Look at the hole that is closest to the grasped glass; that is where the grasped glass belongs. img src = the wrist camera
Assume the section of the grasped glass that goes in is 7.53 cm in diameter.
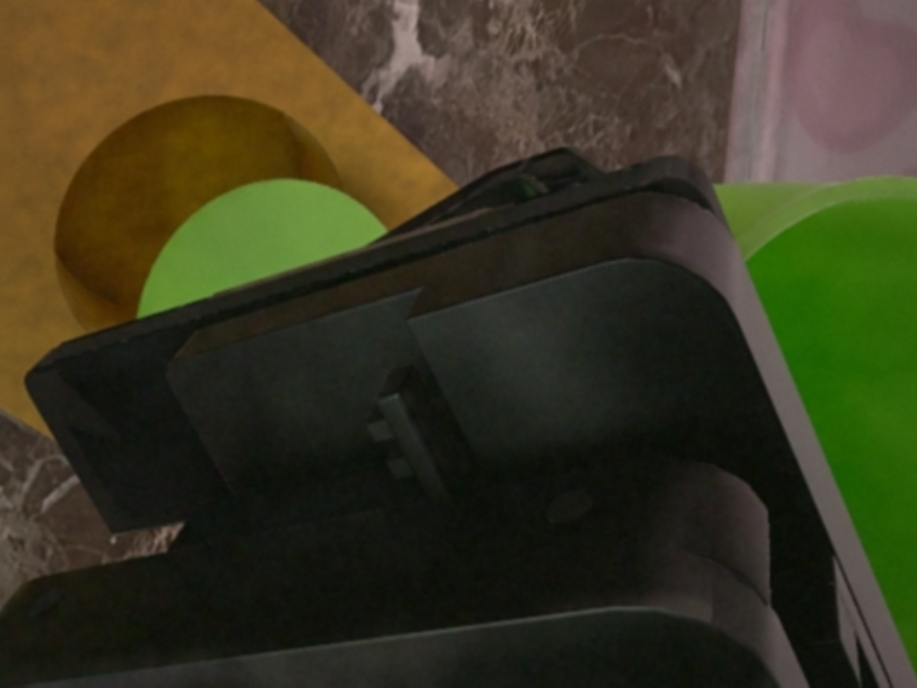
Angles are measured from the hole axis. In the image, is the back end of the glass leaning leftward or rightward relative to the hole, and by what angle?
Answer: Rightward, 9°
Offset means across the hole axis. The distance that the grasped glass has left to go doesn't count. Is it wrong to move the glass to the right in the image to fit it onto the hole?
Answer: Yes
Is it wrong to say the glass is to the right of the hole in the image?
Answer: No
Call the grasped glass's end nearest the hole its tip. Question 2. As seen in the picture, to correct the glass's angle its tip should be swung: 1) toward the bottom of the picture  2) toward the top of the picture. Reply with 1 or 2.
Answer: 2
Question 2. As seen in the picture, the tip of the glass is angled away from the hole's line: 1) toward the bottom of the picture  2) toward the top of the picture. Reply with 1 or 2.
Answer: 1
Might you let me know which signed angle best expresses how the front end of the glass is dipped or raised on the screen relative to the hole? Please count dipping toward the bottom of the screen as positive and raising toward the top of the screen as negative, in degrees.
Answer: +16°
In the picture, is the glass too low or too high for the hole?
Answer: It's too low in the picture.
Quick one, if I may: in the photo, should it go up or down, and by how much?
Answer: Up, 18.4 mm
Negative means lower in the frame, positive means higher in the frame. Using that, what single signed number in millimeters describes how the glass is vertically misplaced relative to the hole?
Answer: -18.4 mm
